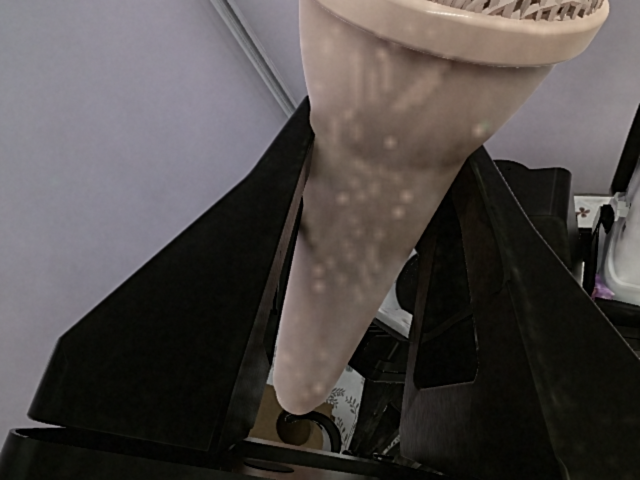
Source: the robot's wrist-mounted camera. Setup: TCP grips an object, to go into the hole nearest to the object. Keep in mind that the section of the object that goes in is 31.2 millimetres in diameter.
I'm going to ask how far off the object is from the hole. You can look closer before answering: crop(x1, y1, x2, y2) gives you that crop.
crop(150, 260, 370, 480)
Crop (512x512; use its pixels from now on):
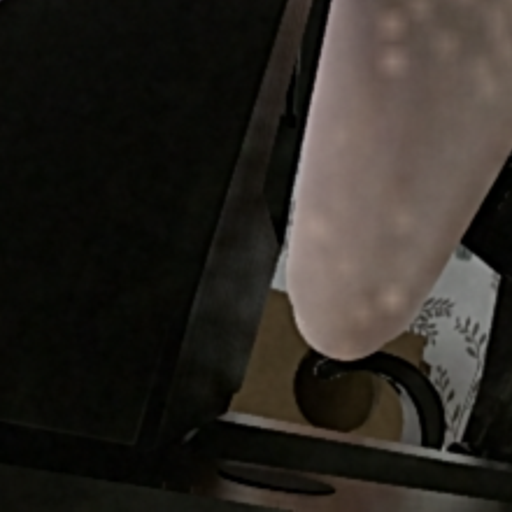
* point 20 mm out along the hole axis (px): [343, 377]
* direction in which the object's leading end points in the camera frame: [-0.16, 0.62, 0.77]
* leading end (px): [346, 306]
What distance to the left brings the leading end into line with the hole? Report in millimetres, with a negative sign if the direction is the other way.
-17
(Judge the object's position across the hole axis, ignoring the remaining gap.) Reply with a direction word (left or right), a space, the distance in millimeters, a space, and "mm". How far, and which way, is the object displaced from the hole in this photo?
left 17 mm
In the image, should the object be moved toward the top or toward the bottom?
Top
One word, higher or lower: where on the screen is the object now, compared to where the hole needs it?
lower
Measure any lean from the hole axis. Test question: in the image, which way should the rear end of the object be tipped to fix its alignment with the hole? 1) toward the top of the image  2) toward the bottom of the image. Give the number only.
2
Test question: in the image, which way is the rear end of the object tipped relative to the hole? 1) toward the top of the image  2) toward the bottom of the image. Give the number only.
1
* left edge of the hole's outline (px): [293, 383]
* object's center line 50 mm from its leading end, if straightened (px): [374, 249]
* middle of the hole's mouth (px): [338, 384]
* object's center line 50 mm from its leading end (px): [376, 220]
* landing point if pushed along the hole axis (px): [294, 408]
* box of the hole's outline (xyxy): [293, 337, 381, 433]
